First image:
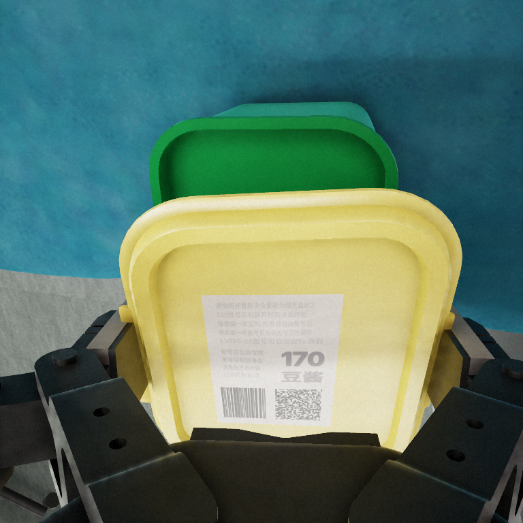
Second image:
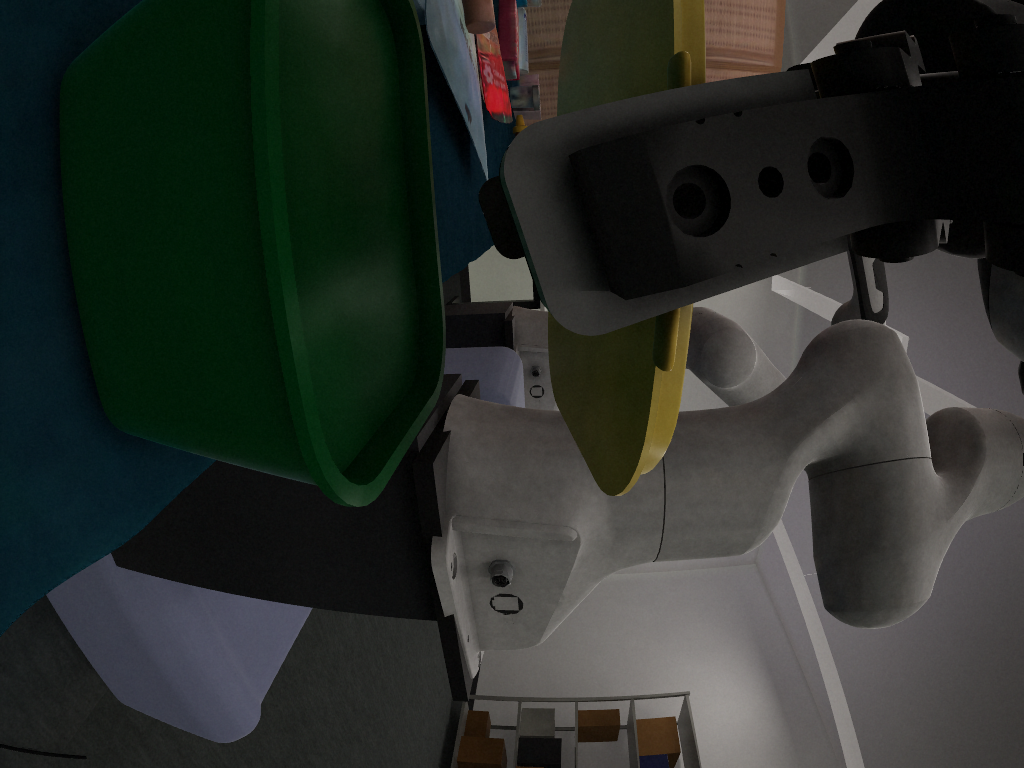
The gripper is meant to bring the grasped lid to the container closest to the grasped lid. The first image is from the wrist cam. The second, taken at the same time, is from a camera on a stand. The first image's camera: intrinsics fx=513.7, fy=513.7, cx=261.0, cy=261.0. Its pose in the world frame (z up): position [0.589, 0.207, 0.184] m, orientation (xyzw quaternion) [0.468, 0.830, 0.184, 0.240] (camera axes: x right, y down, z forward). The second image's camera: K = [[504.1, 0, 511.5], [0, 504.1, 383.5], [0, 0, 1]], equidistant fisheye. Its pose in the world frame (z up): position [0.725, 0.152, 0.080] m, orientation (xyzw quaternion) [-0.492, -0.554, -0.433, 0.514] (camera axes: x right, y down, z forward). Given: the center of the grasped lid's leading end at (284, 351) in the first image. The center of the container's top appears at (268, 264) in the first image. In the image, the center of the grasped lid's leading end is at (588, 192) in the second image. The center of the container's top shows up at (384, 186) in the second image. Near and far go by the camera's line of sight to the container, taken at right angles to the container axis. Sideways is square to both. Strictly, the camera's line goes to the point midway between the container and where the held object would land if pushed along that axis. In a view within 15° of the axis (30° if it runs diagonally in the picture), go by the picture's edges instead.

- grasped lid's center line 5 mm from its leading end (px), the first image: (283, 366)
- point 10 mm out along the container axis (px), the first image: (261, 282)
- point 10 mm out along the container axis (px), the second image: (442, 180)
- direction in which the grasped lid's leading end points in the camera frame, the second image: [-1.00, 0.00, -0.10]
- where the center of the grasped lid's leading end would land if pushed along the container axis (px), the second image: (405, 204)
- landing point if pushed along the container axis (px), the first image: (304, 277)
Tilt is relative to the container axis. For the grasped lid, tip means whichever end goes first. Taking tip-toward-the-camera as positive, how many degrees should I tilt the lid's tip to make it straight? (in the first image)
-2 degrees
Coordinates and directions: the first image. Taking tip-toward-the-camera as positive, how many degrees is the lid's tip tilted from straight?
2 degrees
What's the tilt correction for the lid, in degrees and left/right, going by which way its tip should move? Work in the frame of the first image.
11° right
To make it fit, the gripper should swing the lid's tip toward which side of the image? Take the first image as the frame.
Right
